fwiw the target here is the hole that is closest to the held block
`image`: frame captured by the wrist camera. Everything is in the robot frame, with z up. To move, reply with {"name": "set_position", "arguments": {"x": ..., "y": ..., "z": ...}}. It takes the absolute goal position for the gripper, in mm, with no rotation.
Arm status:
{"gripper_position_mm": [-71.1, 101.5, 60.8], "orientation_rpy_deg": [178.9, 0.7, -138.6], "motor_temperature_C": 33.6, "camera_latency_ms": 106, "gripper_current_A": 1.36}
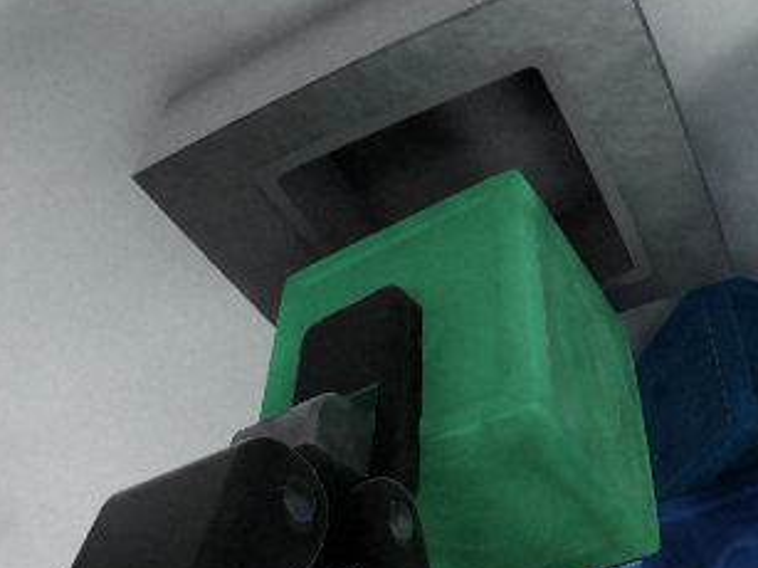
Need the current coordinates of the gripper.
[-71.1, 101.5, 60.8]
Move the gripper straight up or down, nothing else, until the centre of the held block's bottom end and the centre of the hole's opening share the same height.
{"name": "set_position", "arguments": {"x": -71.1, "y": 101.5, "z": 51.6}}
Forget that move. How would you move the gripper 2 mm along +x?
{"name": "set_position", "arguments": {"x": -69.1, "y": 101.5, "z": 60.8}}
